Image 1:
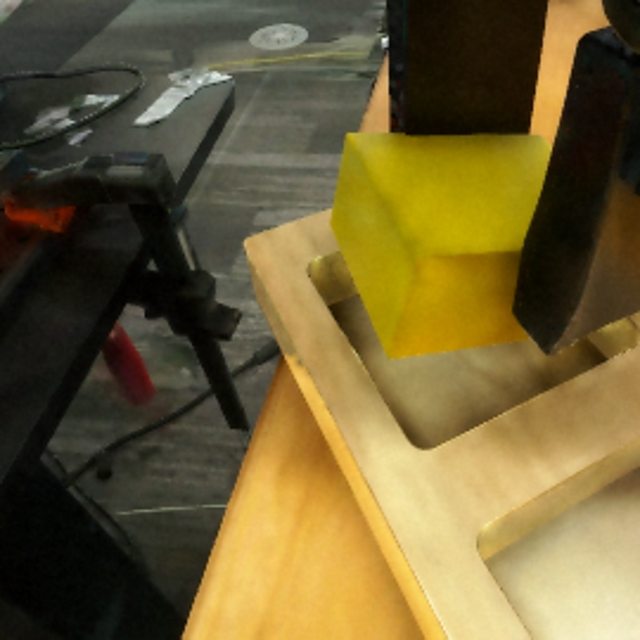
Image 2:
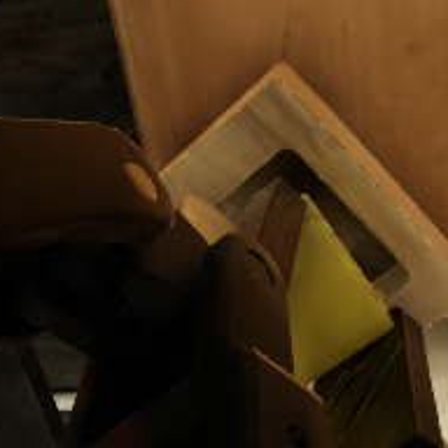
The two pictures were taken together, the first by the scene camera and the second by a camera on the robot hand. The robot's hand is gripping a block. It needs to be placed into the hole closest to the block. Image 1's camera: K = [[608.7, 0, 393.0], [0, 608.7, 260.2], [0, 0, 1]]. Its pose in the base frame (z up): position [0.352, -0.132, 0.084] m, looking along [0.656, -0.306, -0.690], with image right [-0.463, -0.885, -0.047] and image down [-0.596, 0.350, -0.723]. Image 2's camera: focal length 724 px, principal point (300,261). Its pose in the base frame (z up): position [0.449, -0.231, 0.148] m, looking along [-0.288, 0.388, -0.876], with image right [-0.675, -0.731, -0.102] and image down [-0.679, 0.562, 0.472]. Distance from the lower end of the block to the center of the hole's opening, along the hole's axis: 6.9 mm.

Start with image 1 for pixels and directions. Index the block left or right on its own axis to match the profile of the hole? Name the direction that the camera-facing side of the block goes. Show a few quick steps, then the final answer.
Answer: Across its leading end, its midline runs from (353,285) to (550,268)
Matched to the hole, that would run from (359,296) to (542,258)
So it's rolled about 8° left
So: right
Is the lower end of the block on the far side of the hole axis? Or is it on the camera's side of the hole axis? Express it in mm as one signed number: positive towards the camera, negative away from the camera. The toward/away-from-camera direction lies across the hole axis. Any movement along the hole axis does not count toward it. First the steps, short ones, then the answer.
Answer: Image 1: leading end at (459,276), hole at (463,299)
Image 2: leading end at (279,290), hole at (285,266)
Let g be the gap along the axis, d the offset away from image 1's camera, and s the offset to the right in image 1
s ≈ -0.9 mm
In image 1 it looks 3.4 mm out along the axis: 0.68 g + 0.74 d = 3.4
In image 2 it looks 5.1 mm out along the axis: 0.49 g - 0.81 d - 0.32 s = 5.1
Solving: g = 6.9 mm, d = -1.8 mm
So: 1.8
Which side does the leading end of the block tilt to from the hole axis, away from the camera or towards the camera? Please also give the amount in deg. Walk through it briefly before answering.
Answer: Leading end at (459,276)
10 mm back along its center line: (477,219)
If it were straight, that would be at (461,223)
The difference has a component of 6.2 px away from the camera
At about 4.78 px/mm, that's 6.2 / 4.78 = 1.3 mm
Its back end leans asin(1.3 / 10) = 7° that way, so its leading end points towards the camera
So: towards, 7 degrees
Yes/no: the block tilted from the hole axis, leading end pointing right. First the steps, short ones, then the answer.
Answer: Leading end at (459,276)
10 mm back along its center line: (477,219)
If it were straight, that would be at (461,223)
The difference has a component of 16.3 px right
At about 7.47 px/mm, that's 16.3 / 7.47 = 2.2 mm
Its back end leans asin(2.2 / 10) = 13° that way, so its leading end points left
So: no
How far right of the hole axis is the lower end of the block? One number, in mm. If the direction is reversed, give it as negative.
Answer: -0.9
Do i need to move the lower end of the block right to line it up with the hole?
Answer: yes
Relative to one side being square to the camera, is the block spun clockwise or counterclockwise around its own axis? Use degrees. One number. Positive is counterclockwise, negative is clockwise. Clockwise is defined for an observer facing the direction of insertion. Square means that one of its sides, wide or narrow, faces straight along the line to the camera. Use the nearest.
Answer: 36
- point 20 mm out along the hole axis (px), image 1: (468,197)
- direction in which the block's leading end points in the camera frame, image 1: [-0.19, 0.78, 0.60]
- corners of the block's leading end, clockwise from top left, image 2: (174,282), (305,191), (380,297), (255,381)
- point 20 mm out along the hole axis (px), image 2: (273,317)
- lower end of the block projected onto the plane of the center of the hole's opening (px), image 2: (283,273)
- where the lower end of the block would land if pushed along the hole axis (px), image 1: (457,307)
